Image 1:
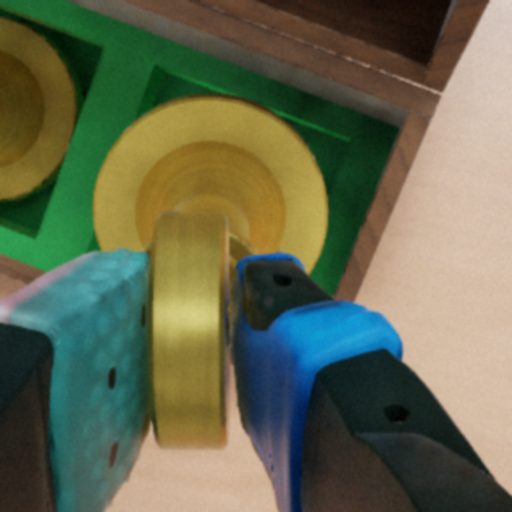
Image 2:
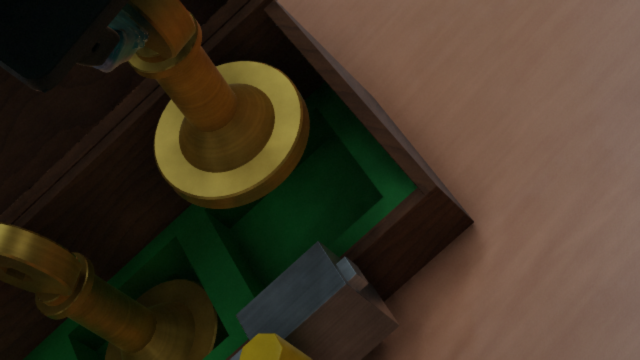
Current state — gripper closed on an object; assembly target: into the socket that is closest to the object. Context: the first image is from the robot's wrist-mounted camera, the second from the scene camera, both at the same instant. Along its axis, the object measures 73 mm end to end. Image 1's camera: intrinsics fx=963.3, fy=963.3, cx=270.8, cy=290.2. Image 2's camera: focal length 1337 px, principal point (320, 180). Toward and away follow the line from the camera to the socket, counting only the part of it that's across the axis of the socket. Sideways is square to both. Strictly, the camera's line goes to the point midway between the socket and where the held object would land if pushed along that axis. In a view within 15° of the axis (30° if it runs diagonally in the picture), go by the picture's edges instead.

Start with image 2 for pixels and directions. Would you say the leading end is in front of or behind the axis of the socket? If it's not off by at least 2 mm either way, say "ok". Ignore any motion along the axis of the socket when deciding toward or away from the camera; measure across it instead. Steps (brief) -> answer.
Leading end at (235, 139), socket at (289, 203)
Gap along the axis ≈ 29.5 mm
Pushed straight in, it lands at (300, 194)
Its miss has a component of 2.9 px toward the viewer
Scale that way ≈ 2.55 px/mm
Offset = 2.9 / 2.55 = 1.1 mm
So: ok

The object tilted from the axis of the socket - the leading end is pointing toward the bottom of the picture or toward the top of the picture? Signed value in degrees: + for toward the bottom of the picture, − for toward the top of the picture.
8

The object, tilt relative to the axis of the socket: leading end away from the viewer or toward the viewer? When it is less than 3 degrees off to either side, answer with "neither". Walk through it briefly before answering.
Leading end at (235, 139)
50 mm back along its center line: (151, 27)
If it were straight, that would be at (104, 29)
The difference has a component of 28.0 px toward the viewer
At about 2.46 px/mm, that's 28.0 / 2.46 = 11.4 mm
Its tail end leans asin(11.4 / 50) = 13° that way, so its leading end points away from the viewer
So: away
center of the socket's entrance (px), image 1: (214, 199)
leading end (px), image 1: (212, 207)
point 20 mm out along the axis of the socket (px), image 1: (199, 198)
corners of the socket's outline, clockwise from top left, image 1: (154, 62), (351, 137), (275, 335), (82, 259)
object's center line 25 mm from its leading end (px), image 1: (206, 248)
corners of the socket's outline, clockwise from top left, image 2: (203, 209), (316, 106), (384, 197), (259, 308)
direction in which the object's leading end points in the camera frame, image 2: [0.32, 0.47, 0.82]
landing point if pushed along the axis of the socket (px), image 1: (232, 208)

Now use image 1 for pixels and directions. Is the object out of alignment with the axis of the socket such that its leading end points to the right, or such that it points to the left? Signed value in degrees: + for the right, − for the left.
-6

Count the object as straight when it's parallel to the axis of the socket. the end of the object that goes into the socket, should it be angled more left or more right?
right
